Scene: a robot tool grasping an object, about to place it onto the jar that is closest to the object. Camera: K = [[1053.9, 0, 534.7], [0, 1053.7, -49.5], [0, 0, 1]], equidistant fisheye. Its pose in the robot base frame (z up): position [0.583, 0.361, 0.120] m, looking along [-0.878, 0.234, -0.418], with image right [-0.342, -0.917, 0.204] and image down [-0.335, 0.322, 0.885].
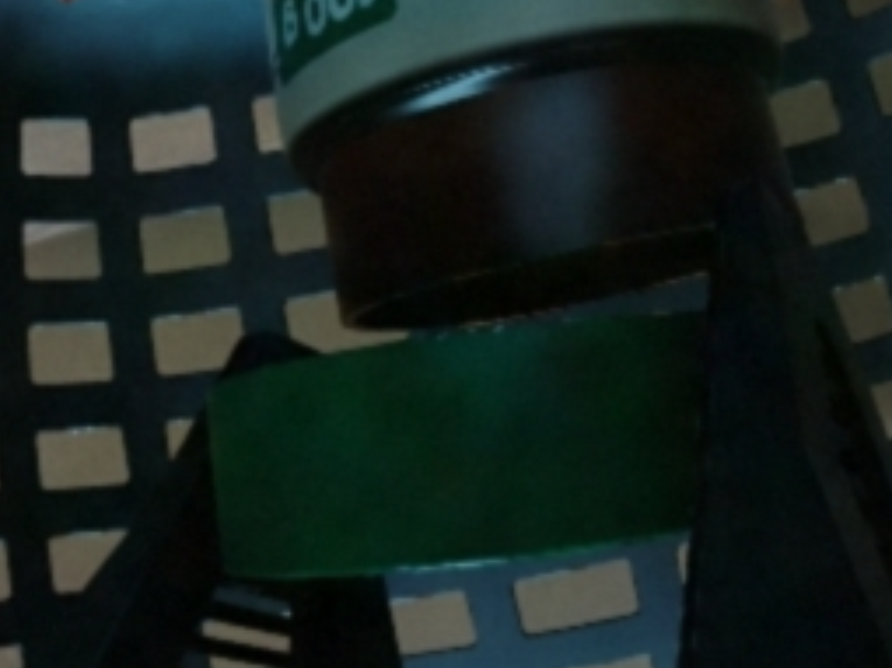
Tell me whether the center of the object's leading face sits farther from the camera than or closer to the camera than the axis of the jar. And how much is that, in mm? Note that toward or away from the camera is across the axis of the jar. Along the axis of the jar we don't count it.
Hard to tell from this view: probably between 12.0 mm closer and 4.0 mm farther. I'd look again from closer, or from another side.
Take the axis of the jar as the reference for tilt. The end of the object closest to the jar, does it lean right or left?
It leans right.
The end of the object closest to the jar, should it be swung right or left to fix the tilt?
It should be swung left.
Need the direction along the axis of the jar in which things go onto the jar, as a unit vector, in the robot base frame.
[0.00, 0.00, -1.00]
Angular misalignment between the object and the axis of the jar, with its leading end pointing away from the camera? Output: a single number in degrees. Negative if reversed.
6
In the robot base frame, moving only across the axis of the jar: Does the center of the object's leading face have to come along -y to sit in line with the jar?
yes
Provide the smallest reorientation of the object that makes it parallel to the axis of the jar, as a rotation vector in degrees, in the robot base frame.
[2, -6, 0]
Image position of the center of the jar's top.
(574, 284)
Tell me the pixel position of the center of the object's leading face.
(498, 378)
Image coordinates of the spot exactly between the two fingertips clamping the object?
(499, 295)
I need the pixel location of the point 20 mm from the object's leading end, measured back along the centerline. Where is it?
(521, 545)
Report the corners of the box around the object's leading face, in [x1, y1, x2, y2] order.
[207, 309, 784, 418]
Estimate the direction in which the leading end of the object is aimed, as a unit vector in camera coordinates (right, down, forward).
[-0.14, -0.85, 0.51]
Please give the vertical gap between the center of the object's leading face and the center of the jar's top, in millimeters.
10.1 mm
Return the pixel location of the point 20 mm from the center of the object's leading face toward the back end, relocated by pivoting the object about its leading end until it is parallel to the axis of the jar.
(533, 542)
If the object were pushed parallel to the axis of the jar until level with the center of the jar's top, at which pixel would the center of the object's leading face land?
(481, 295)
